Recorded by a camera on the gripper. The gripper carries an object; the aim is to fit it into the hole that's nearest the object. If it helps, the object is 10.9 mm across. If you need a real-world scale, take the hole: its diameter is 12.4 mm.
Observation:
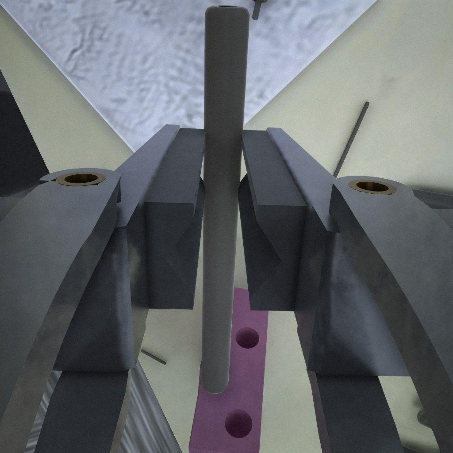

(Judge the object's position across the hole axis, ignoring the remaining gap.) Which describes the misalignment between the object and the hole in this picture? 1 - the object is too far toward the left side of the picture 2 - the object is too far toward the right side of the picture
1
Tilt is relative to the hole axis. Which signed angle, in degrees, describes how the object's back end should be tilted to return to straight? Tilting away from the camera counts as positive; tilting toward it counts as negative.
-14°
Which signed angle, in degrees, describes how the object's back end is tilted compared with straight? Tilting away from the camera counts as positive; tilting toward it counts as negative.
+14°
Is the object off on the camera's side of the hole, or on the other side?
the other side
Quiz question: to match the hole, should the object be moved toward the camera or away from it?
Toward it
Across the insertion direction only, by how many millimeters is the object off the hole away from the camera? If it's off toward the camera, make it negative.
+4.3 mm
